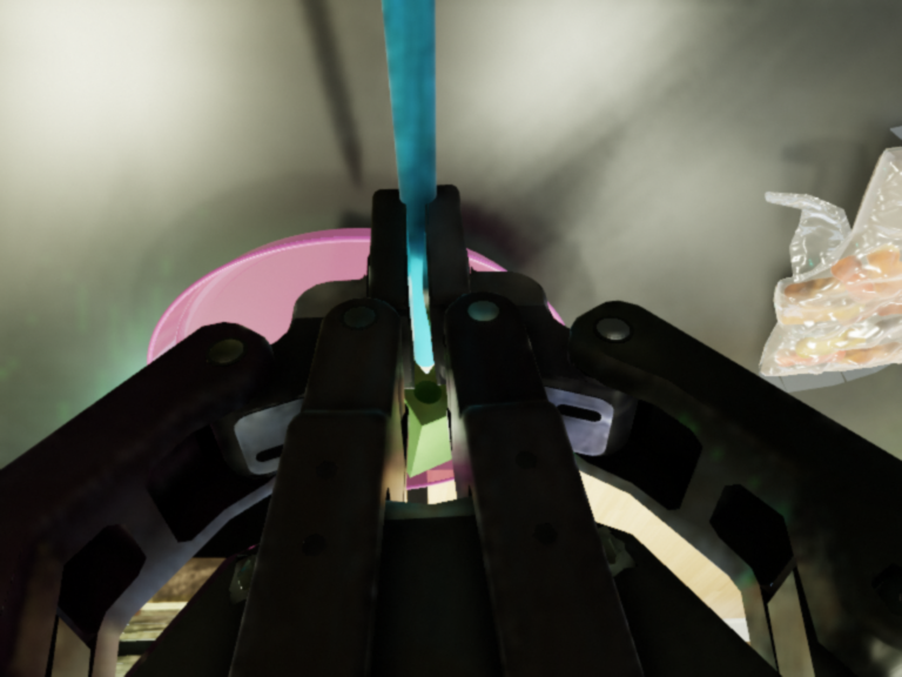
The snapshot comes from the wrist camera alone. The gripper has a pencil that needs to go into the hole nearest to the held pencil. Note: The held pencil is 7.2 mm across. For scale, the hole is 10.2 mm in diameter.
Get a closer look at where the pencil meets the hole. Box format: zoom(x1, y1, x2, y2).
zoom(330, 260, 490, 420)
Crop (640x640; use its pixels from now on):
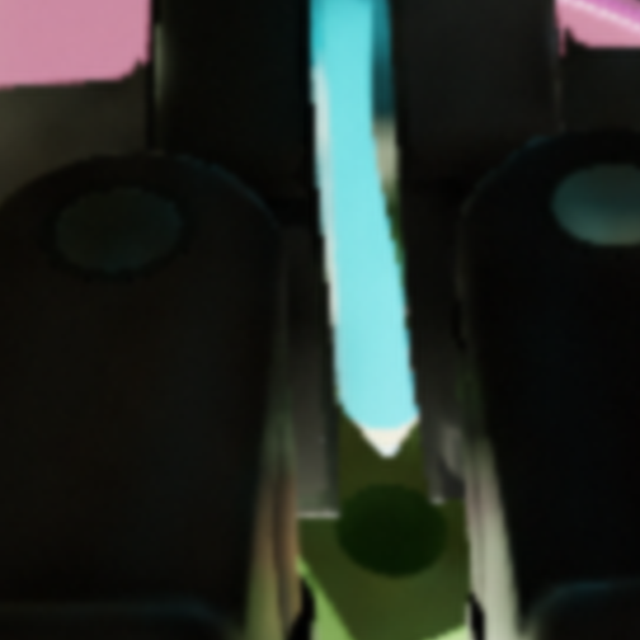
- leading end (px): (387, 450)
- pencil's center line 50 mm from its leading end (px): (374, 192)
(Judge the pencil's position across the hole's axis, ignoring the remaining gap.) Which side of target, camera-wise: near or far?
Near.
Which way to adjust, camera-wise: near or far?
Far.
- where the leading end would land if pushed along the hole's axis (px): (365, 554)
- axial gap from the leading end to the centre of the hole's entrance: 15.2 mm
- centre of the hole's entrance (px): (391, 530)
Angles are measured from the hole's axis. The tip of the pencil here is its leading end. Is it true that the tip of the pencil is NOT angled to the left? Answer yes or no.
yes
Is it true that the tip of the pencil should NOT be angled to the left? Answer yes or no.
no
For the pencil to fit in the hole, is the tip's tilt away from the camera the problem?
Yes
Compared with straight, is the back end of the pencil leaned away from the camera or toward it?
Toward the camera
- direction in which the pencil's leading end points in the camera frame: [-0.02, 0.39, 0.92]
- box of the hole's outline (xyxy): [335, 484, 447, 576]
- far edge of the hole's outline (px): (401, 486)
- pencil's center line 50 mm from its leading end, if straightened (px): (479, 20)
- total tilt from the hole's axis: 19.2°
